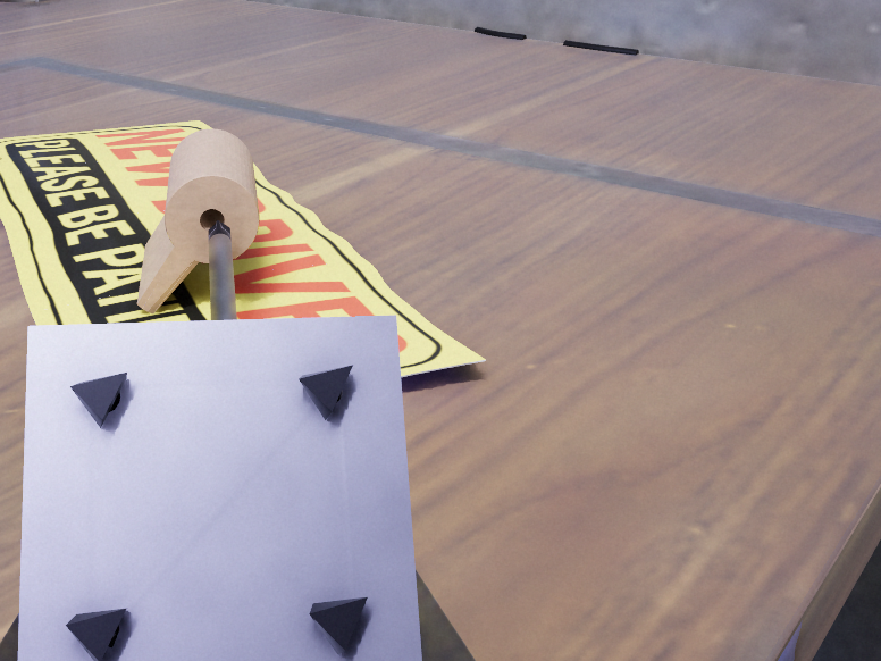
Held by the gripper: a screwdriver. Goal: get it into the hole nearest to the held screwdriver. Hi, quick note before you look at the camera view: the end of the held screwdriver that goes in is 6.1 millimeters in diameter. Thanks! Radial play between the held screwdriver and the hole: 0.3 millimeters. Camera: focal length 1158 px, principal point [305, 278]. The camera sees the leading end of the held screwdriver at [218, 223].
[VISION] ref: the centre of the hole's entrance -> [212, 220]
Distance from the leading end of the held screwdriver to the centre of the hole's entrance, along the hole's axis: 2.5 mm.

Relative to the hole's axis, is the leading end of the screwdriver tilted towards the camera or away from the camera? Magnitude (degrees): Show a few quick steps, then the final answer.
If it were straight, the screwdriver would be seen about 20° from end-on
It's seen about 23° from end-on
Its back end leans 23 - 20 = 3° away from the camera, so its leading end points towards the camera
Final answer: 3° towards

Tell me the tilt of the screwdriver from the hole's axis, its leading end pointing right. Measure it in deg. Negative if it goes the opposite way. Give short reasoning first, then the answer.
Leading end at [218, 223]
50 mm back along its center line: [222, 306]
If it were straight, that would be at [220, 297]
The difference has a component of 2.0 px right
At about 4.31 px/mm, that's 2.0 / 4.31 = 0.5 mm
Its back end leans asin(0.5 / 50) = 1° that way, so its leading end points left
Final answer: -1

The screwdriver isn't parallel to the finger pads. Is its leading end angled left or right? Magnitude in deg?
1° left
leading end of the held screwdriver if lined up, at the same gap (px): [212, 223]
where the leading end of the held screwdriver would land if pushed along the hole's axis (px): [218, 220]
